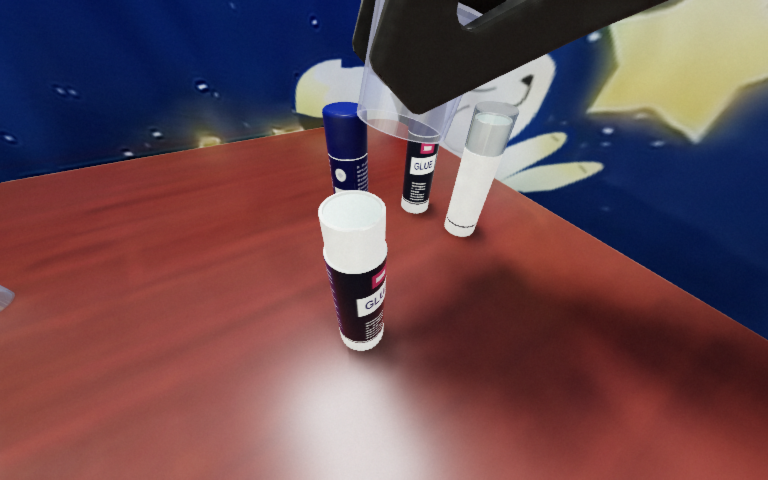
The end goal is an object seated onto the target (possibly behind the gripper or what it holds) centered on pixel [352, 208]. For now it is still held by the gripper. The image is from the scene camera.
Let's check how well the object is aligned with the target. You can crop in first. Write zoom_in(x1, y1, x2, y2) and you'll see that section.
zoom_in(250, 0, 520, 270)
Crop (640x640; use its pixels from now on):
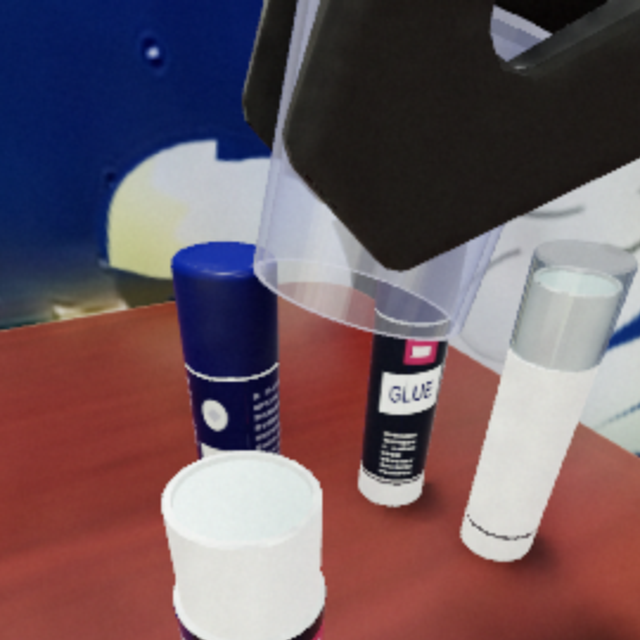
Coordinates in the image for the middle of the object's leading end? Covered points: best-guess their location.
(359, 296)
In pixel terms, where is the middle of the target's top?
(242, 493)
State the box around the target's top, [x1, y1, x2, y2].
[161, 449, 322, 547]
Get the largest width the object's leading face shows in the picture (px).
217 px
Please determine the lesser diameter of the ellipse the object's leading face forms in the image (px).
55 px
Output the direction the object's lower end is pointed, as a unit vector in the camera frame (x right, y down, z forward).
[-0.25, 0.75, 0.62]
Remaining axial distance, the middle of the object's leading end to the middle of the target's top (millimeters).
25.3 mm
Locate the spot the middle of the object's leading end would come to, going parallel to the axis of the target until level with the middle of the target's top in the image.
(345, 475)
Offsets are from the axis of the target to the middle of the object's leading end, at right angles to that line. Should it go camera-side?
Yes.
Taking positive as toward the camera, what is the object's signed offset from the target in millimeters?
-4.5 mm
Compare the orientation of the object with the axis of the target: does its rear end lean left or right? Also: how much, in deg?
right, 13°
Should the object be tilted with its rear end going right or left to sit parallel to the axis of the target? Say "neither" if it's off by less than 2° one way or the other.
left
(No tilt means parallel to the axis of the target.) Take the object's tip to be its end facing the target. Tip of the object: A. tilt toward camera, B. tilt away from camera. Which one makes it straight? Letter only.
B
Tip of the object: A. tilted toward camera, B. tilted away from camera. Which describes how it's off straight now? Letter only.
A
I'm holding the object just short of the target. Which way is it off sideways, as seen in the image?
Right.
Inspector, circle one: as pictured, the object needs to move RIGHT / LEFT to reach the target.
Left
